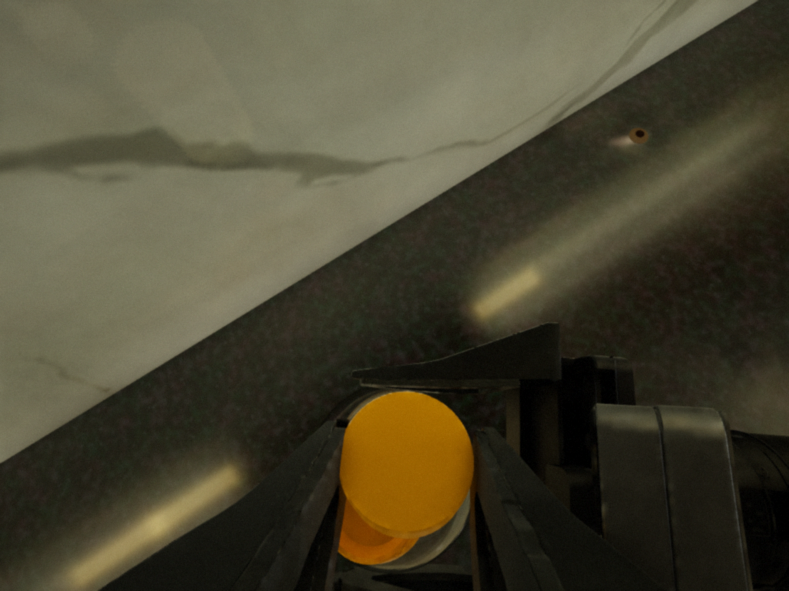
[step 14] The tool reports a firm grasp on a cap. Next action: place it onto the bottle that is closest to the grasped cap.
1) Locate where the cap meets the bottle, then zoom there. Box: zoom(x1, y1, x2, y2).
zoom(250, 241, 600, 591)
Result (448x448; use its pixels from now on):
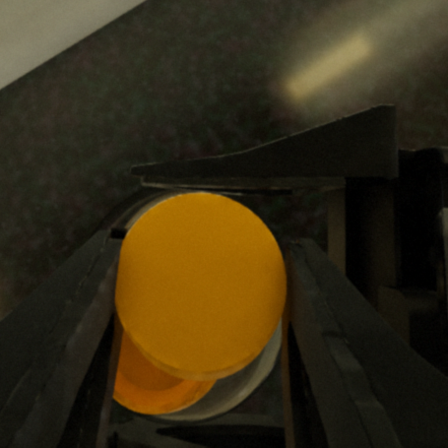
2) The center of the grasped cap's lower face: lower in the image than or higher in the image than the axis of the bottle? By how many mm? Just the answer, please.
Higher, 12.2 mm
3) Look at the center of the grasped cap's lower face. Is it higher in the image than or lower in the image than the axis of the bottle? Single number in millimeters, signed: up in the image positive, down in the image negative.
12.2
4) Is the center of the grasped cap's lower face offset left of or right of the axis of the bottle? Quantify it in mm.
Right, 10.3 mm
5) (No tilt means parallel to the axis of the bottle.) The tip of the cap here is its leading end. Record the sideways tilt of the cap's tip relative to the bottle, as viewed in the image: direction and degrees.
Left, 2°
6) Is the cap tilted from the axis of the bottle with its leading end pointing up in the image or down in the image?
Down
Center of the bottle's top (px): x=152, y=345
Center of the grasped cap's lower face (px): x=199, y=289
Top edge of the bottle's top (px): x=153, y=279
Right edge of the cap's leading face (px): x=279, y=290
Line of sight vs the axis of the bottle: 13°
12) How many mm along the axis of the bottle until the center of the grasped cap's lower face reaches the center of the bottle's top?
Hard to tell from nearly end-on: about 9 to 22 mm. A look from the side would settle it.
